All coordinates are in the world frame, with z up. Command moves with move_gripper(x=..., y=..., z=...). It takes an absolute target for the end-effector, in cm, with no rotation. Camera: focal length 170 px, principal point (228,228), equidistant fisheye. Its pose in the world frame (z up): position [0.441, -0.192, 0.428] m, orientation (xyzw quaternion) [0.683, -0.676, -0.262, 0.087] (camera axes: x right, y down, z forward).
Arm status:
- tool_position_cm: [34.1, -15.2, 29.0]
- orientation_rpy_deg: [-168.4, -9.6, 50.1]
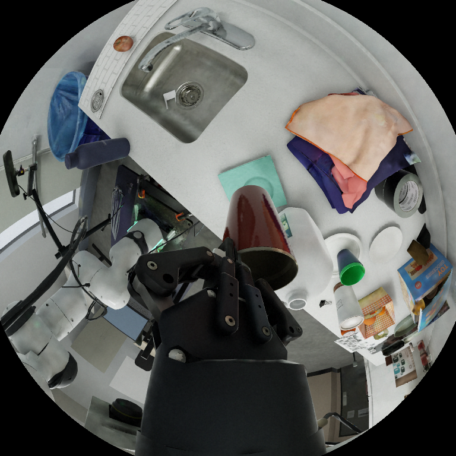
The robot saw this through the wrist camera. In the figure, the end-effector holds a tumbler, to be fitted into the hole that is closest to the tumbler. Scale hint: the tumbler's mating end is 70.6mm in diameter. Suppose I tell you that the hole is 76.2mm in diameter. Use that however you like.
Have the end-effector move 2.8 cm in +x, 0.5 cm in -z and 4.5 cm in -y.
move_gripper(x=36.9, y=-19.7, z=28.5)
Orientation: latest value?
[-168.4, -9.6, 50.1]
